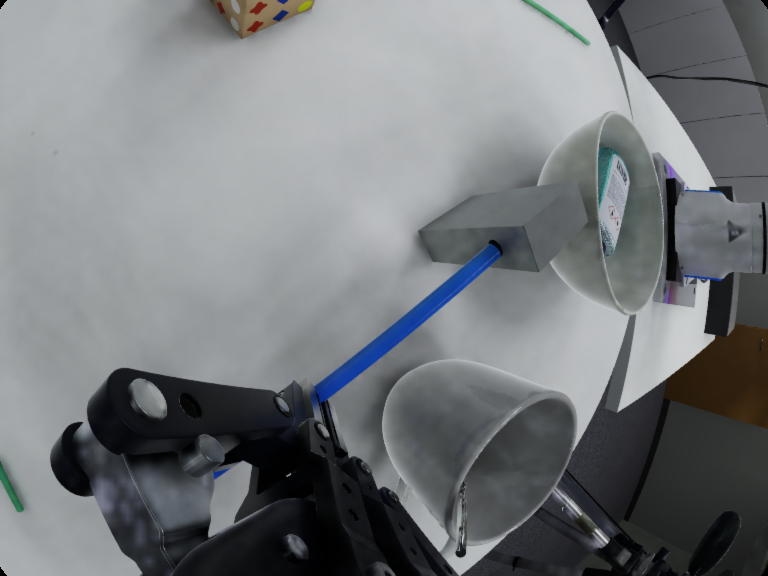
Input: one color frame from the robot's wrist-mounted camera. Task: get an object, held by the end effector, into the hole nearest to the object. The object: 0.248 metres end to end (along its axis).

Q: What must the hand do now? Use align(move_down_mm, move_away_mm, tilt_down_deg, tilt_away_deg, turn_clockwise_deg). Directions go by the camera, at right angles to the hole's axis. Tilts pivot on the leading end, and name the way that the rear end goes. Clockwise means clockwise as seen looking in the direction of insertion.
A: align(-0.5, 1.8, -1, -10, 0)
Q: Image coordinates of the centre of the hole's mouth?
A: (495, 248)
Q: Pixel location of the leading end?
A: (494, 250)
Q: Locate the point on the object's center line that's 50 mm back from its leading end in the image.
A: (414, 317)
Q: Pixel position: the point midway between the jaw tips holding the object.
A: (299, 403)
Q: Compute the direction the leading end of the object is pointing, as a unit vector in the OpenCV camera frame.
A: [0.78, -0.61, 0.13]
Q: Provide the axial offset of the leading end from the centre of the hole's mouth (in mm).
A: 2.4 mm
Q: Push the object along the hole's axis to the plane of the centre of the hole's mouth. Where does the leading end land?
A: (498, 247)
